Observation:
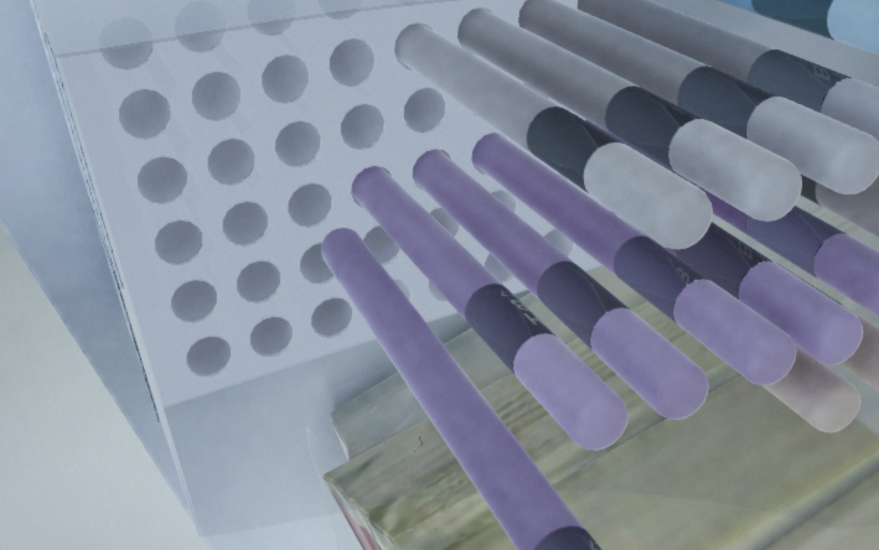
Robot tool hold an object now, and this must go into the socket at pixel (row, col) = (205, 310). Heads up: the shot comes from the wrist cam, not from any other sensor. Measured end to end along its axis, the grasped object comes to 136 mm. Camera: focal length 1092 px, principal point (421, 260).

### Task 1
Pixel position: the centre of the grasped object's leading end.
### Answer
(339, 244)
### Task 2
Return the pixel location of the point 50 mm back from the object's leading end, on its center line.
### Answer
(426, 366)
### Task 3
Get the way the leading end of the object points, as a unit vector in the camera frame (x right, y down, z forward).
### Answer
[-0.35, -0.41, 0.84]
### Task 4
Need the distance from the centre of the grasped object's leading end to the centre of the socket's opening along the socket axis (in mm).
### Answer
9 mm
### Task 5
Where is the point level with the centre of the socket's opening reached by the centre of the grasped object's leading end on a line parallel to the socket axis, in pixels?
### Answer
(326, 228)
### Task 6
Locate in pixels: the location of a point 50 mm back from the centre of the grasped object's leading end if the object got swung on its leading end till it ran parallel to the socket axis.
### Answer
(434, 364)
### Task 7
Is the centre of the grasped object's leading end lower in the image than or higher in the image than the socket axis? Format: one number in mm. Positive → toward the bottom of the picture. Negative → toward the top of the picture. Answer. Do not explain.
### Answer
6
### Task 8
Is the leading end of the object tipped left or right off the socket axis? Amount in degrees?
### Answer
right, 1°
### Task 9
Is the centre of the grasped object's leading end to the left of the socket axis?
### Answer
no
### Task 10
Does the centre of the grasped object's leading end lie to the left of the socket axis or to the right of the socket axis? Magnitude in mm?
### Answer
right, 3 mm
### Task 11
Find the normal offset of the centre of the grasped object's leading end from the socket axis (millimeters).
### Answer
6 mm
